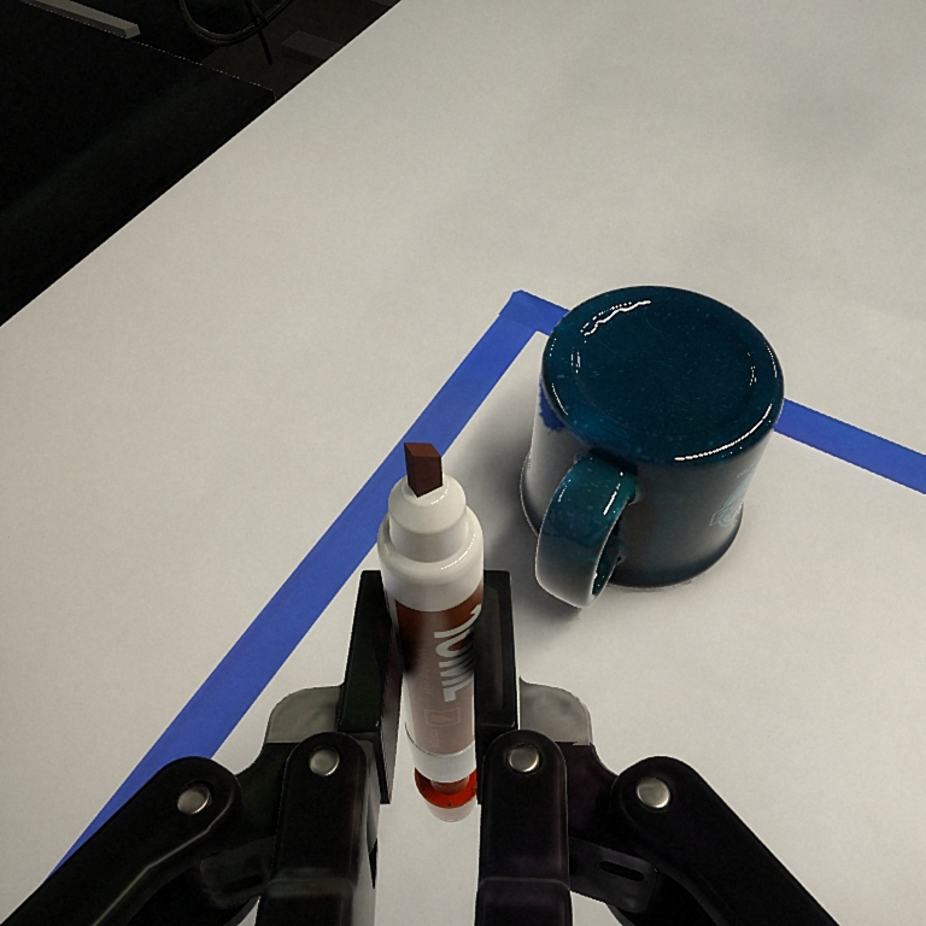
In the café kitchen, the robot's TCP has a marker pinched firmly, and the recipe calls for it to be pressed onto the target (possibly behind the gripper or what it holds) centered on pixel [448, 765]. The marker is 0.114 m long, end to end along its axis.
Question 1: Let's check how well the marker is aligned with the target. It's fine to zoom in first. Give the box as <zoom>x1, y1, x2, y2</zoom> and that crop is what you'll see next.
<zoom>360, 650, 550, 840</zoom>
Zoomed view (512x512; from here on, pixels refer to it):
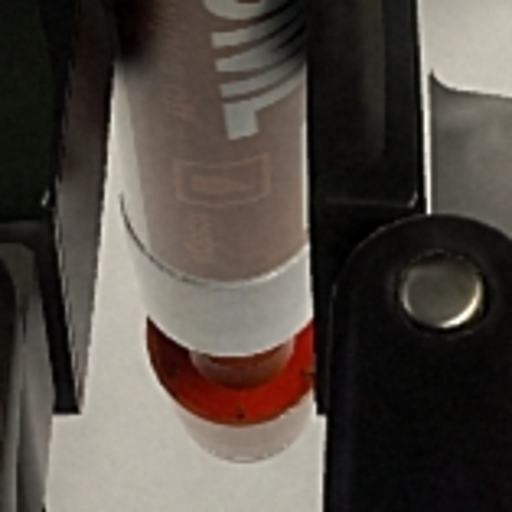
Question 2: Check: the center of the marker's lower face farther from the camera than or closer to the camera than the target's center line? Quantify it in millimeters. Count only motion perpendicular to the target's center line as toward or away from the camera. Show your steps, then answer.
Leading end at (232,258), target at (238,311)
Gap along the axis ≈ 24.3 mm
Pushed straight on, it lands at (239,341)
Its miss has a component of 30.0 px closer to the camera
Scale that way ≈ 10.29 px/mm
Offset = 30.0 / 10.29 = 2.9 mm
So: closer, 2.9 mm
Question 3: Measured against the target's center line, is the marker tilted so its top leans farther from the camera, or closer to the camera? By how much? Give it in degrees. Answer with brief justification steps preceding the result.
If it were straight, the marker would be seen about 19° from end-on
It's seen about 21° from end-on
Its top leans 21 - 19 = 2° farther from the camera, so its leading end points closer to the camera
So: farther, 2°
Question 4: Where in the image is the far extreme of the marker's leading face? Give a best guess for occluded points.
(224,162)
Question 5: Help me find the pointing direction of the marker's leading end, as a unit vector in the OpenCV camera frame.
[0.02, 0.62, 0.78]
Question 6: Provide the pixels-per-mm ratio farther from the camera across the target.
10.2
